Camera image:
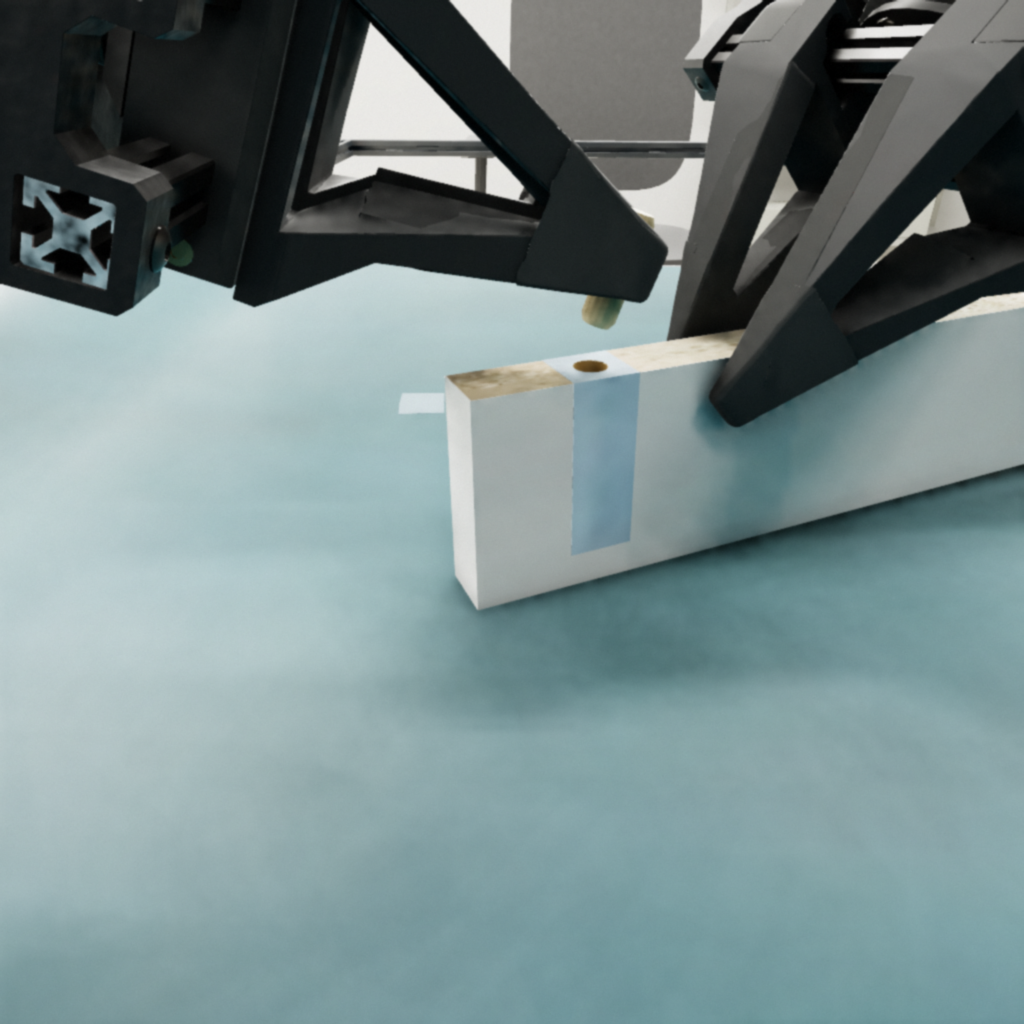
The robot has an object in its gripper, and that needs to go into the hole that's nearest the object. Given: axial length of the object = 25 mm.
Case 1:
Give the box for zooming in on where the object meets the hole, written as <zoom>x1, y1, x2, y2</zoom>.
<zoom>470, 180, 750, 460</zoom>
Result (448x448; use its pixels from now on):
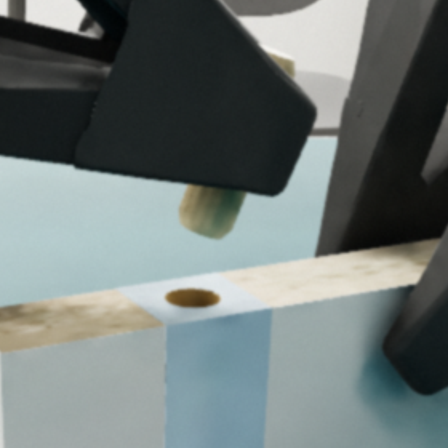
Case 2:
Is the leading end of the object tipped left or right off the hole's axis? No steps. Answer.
Left
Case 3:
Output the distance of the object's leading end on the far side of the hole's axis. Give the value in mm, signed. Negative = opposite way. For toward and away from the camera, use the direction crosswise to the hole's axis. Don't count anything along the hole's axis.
0.6
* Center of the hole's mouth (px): (192, 298)
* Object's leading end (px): (201, 229)
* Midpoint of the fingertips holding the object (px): (270, 68)
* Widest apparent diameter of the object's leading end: 56 px
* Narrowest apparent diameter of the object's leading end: 13 px
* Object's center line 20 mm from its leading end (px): (257, 87)
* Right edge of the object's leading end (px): (227, 239)
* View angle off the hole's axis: 71°
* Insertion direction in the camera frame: [0.00, 0.86, 0.50]
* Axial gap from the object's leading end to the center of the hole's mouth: 9.7 mm
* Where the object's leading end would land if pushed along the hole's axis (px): (197, 296)
